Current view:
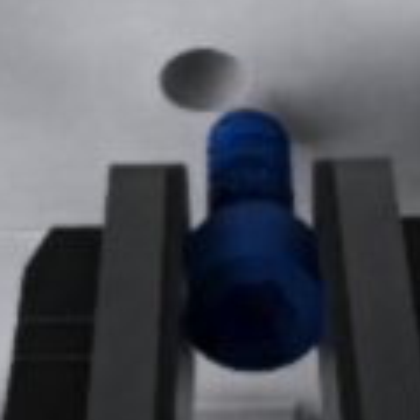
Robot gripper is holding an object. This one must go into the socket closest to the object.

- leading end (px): (248, 141)
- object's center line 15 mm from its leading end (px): (251, 227)
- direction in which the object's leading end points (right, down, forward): [0.00, -0.43, 0.90]
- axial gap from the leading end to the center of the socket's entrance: 4.4 mm
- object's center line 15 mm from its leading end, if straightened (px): (250, 259)
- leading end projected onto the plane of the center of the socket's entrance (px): (247, 110)
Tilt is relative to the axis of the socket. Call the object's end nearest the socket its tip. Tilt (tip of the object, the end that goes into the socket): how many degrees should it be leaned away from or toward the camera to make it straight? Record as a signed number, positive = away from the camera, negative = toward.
-15°
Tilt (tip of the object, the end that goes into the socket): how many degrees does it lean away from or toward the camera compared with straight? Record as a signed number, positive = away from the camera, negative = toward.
15°
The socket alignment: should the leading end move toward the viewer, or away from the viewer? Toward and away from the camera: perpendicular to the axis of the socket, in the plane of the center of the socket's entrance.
toward
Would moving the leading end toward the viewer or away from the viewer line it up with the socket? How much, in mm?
4.2 mm toward
